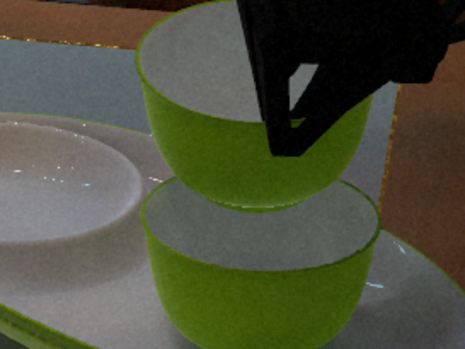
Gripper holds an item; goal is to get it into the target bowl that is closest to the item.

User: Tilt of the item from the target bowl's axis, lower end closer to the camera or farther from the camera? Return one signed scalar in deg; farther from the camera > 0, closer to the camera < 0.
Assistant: 8

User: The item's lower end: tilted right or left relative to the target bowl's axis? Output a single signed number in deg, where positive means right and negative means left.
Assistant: 0

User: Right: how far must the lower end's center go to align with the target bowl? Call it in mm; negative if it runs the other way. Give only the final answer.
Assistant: 3.8

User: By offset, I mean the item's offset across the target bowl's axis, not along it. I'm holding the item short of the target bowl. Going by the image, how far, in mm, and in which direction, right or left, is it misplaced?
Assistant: 3.8 mm, left

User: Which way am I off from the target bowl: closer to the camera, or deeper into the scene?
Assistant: Deeper into the scene.
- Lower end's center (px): (254, 177)
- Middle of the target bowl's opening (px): (261, 214)
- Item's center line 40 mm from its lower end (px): (257, 105)
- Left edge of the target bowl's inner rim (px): (144, 209)
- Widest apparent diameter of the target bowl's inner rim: 233 px
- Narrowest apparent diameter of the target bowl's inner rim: 104 px
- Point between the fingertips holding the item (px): (283, 149)
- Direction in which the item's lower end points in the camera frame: [-0.04, 0.77, 0.63]
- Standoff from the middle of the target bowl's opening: 5.3 mm
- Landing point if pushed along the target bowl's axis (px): (254, 186)
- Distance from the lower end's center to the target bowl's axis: 29.6 mm
